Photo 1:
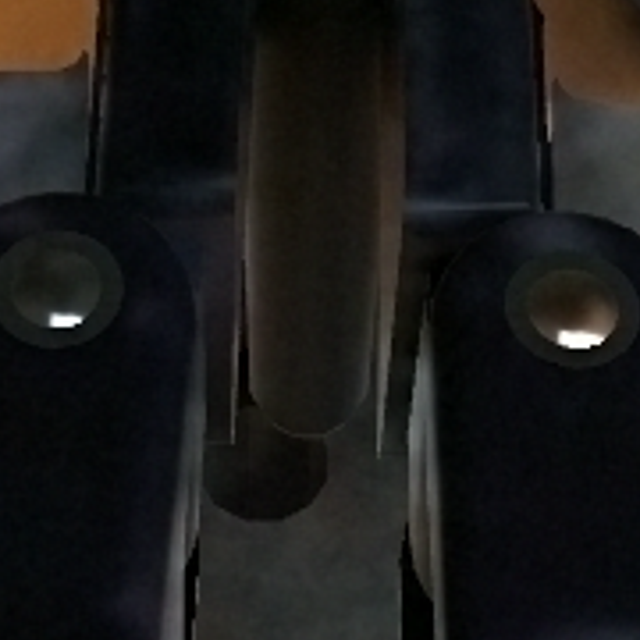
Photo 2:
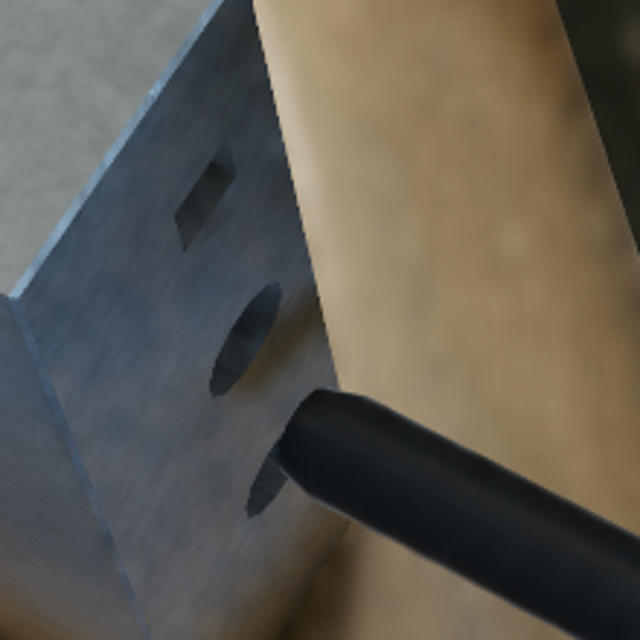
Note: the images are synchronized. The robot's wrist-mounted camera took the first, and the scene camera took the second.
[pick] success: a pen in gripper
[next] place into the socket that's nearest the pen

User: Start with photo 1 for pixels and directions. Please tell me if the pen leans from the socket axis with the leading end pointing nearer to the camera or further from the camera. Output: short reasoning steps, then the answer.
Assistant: If it were straight, the pen would be seen about 29° from end-on
It's seen about 22° from end-on
Its back end leans 29 - 22 = 7° nearer to the camera, so its leading end points further from the camera
Answer: further
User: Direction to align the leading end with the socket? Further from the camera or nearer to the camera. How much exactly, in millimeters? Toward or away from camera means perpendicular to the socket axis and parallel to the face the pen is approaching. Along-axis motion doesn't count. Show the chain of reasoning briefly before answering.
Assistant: Photo 1: leading end at (308, 393), socket at (263, 462)
Photo 2: leading end at (303, 429), socket at (245, 340)
Let g be the gap along the axis, d the offset away from photo 1's camera, and s the offset to the right in photo 1
s ≈ 4.1 mm
In photo 1 it looks 6.3 mm out along the axis: 0.46 g + 0.89 d - 0.02 s = 6.3
In photo 2 it looks 9.0 mm out along the axis: 0.96 g + 0.26 d - 0.07 s = 9.0
Solving: g = 9.0 mm, d = 2.5 mm
Answer: 2.5 mm nearer
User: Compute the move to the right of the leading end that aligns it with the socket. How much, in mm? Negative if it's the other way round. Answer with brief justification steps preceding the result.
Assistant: Leading end at (308, 393), socket at (263, 462)
Gap along the axis ≈ 8.9 mm
Pushed straight in, it lands at (306, 439)
Its miss has a component of 42.7 px to the right
Scale that way ≈ 10.39 px/mm
Offset = 42.7 / 10.39 = 4.1 mm
Answer: -4.1
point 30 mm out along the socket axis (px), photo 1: (264, 296)
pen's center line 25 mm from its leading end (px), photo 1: (312, 280)
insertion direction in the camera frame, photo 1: [-0.04, 0.62, 0.79]
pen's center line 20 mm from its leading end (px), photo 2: (482, 523)
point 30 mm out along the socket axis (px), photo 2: (516, 494)
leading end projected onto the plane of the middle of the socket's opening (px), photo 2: (224, 384)
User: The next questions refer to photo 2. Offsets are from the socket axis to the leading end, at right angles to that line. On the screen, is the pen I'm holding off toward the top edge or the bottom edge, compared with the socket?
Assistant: bottom
